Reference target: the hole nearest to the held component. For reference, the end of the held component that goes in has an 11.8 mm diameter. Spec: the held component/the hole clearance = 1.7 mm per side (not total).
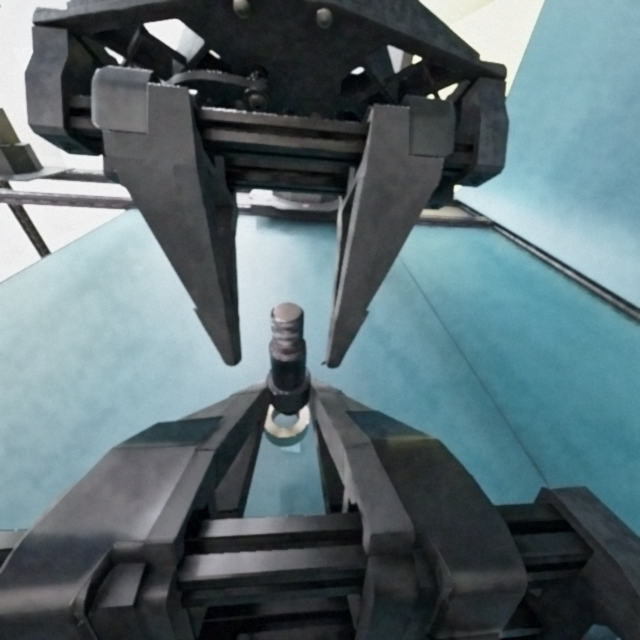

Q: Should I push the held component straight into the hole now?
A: Not yet. Swing the held component's top 5.2 degrees away from the camera, pivoting on its lower end. Move the held component 1.8 mm left. Then push it straight in.

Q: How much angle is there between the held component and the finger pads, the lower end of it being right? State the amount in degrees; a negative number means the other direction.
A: +0.5

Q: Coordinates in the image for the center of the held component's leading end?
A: (289, 406)

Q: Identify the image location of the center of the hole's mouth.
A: (285, 414)

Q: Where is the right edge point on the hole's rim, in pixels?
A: (300, 414)

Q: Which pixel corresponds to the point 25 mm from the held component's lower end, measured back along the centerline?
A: (288, 379)

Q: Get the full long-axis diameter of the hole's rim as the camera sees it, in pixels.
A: 29

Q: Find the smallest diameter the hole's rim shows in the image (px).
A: 26

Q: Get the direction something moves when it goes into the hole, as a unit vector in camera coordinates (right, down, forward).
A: [-0.07, 0.78, 0.62]

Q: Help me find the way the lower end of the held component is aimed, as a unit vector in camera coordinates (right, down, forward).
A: [-0.07, 0.72, 0.69]

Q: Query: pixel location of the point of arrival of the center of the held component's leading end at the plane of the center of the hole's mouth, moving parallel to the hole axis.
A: (289, 414)
